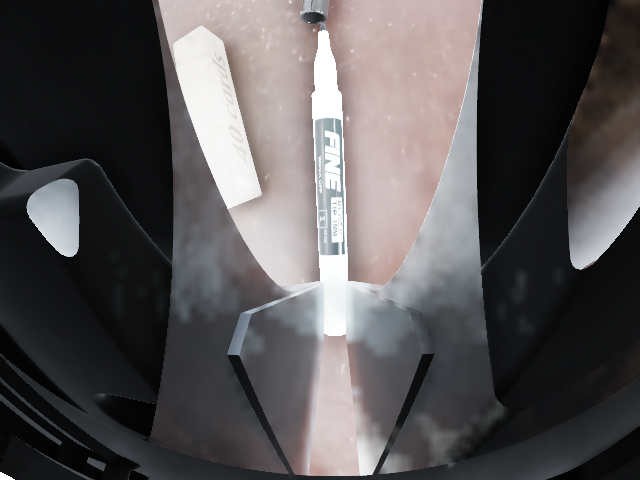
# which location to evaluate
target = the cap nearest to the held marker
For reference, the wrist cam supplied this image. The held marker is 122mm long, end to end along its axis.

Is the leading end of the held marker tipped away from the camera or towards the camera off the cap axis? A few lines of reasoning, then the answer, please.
If it were straight, the held marker would be seen about 59° from end-on
It's seen about 55° from end-on
Its rear end leans 59 - 55 = 4° towards the camera, so its leading end points away from the camera
Final answer: Away
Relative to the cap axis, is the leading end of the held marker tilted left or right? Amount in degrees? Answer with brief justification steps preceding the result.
Leading end at (322, 22)
50 mm back along its center line: (328, 135)
If it were straight, that would be at (310, 137)
The difference has a component of 16.9 px right
At about 2.72 px/mm, that's 16.9 / 2.72 = 6.2 mm
Its rear end leans asin(6.2 / 50) = 7° that way, so its leading end points left
Final answer: 7° left
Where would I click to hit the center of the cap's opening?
(313, 17)
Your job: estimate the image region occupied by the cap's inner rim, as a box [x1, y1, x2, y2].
[302, 12, 324, 23]
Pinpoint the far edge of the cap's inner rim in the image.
(313, 23)
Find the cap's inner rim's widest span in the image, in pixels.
22
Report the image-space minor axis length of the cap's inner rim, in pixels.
11
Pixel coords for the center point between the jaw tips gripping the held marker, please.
(333, 292)
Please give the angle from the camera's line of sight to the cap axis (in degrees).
58
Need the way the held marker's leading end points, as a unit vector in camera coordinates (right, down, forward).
[-0.04, -1.00, -0.05]
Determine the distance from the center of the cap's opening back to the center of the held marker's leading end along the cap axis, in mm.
2.3
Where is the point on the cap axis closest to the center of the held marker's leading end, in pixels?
(313, 22)
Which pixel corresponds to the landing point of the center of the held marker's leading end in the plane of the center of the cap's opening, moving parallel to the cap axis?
(323, 18)
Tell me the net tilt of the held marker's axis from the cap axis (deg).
8
